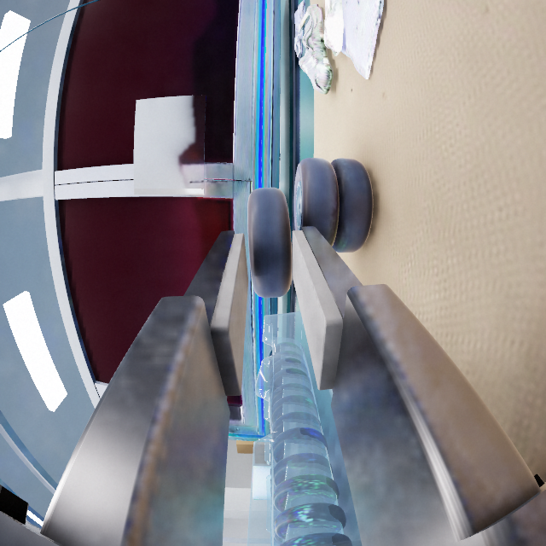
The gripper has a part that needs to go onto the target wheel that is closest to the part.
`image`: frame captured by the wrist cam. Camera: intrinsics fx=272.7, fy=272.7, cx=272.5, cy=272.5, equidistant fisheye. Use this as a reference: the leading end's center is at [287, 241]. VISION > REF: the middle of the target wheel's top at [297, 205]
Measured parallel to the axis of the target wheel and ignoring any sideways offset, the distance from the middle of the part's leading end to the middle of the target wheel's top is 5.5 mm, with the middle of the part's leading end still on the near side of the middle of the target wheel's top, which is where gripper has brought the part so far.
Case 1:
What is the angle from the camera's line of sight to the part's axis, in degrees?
85 degrees
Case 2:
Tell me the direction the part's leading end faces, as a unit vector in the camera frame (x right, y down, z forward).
[1.00, -0.06, 0.03]
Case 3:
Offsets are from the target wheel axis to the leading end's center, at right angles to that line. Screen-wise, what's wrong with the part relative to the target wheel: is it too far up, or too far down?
It's too far down on the screen.
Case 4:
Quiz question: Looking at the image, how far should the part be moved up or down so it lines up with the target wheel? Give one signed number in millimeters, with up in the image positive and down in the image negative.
+15.4 mm
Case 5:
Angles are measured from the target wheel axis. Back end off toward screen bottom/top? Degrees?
Toward screen bottom, 3°
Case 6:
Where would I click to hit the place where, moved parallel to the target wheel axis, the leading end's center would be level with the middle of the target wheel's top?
[300, 241]
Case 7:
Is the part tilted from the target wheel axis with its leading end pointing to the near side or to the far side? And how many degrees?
far side, 1 degree
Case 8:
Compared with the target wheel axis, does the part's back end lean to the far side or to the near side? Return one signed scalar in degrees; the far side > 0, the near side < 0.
-1
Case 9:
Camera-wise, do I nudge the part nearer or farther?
farther
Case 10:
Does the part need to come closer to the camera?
No.
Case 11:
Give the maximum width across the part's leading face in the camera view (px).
102 px
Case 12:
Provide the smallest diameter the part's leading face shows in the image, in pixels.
9 px
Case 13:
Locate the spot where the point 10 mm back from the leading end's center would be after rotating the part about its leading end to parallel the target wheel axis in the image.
[262, 241]
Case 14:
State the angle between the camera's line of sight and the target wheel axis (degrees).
84 degrees
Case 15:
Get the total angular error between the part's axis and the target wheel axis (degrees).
3 degrees
